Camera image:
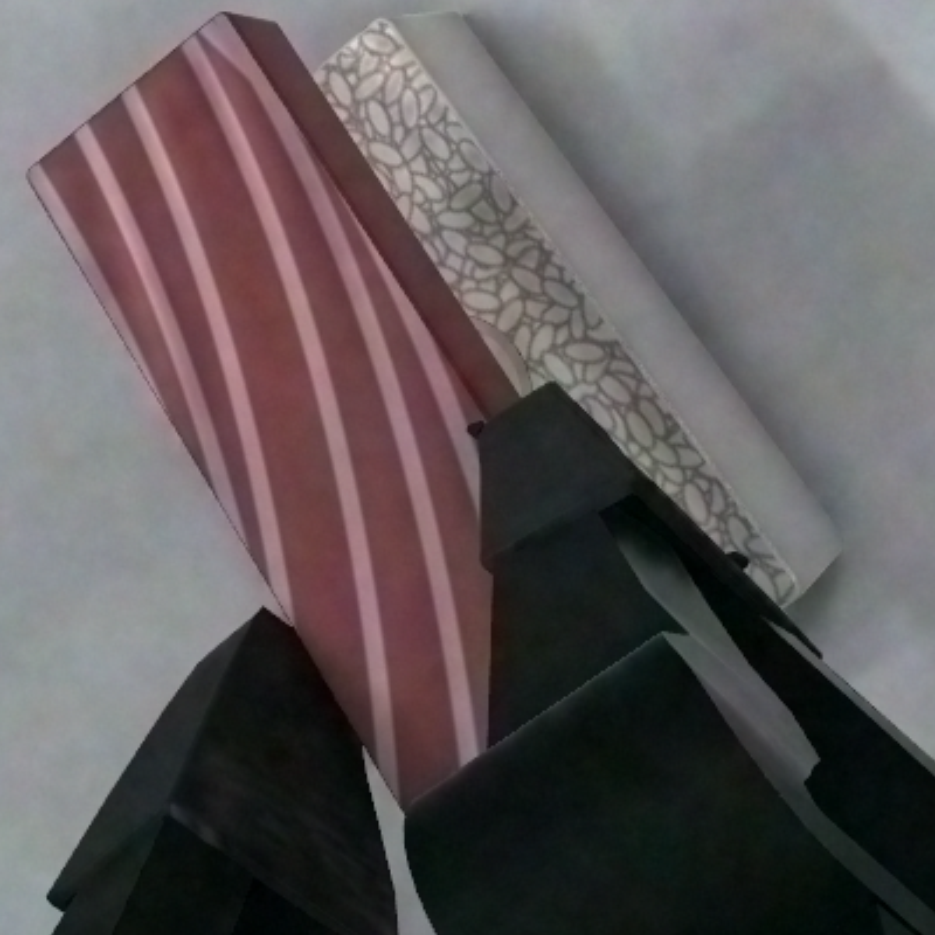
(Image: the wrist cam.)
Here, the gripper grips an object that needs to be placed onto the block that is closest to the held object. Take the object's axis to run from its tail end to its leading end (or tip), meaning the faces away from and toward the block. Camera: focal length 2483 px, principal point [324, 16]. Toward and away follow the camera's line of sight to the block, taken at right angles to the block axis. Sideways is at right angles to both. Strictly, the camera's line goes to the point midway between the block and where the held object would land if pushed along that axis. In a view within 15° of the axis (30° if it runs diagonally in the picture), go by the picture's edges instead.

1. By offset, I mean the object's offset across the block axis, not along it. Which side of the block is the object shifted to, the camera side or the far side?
The camera side, 10 mm.
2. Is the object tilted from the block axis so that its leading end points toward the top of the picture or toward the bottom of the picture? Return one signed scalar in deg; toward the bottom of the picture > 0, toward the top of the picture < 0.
+9
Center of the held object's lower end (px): [396, 449]
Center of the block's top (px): [453, 394]
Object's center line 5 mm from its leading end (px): [371, 452]
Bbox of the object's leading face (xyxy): [78, 10, 771, 931]
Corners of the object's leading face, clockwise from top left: [78, 177], [271, 10], [771, 769], [533, 931]
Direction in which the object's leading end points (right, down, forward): [0.45, 0.10, 0.89]
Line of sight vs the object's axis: 25°
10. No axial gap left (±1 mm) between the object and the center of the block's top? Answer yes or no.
No
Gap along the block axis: 0.039 m
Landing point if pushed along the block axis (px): [543, 371]
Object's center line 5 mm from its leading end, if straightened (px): [374, 461]
